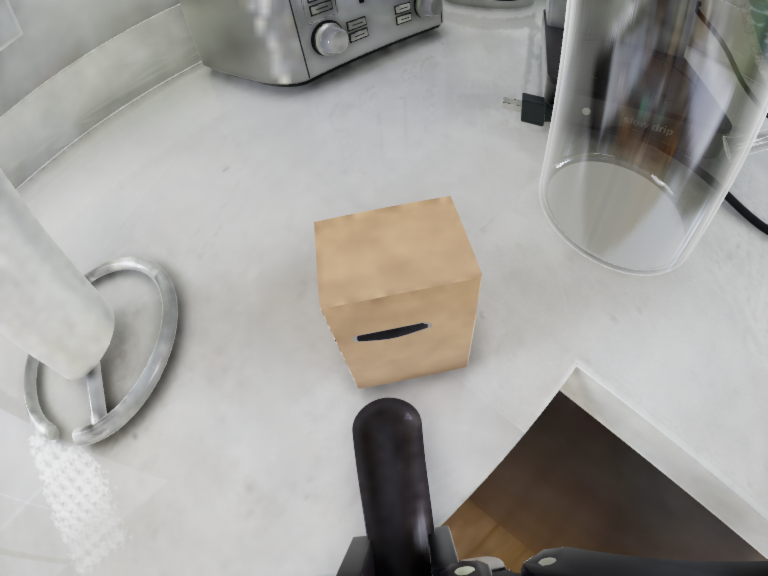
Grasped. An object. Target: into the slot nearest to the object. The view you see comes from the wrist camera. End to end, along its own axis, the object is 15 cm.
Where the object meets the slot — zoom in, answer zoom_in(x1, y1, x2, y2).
zoom_in(200, 216, 560, 576)
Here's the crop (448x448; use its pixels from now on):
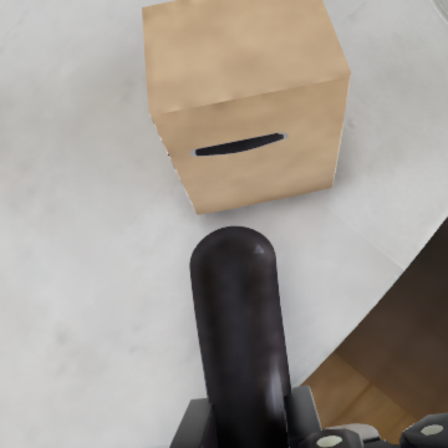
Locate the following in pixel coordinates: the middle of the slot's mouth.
(239, 146)
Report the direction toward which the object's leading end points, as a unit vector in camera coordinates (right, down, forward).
[-0.13, -0.75, 0.65]
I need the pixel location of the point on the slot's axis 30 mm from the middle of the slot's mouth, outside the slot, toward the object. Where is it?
(259, 243)
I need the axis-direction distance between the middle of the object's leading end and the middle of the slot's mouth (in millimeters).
18.7 mm
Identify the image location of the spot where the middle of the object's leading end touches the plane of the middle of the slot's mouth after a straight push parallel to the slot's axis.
(218, 173)
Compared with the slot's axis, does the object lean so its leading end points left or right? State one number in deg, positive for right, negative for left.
1.0
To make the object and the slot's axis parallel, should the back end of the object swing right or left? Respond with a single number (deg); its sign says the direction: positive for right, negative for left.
1.0
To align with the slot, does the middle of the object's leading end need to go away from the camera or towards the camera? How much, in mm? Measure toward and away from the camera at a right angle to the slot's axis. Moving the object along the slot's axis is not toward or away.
towards, 15.1 mm
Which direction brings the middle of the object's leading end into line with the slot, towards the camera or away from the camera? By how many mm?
towards, 15.1 mm
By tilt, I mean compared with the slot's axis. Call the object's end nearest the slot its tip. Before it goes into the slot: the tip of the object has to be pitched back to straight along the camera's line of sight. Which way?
Toward the lens
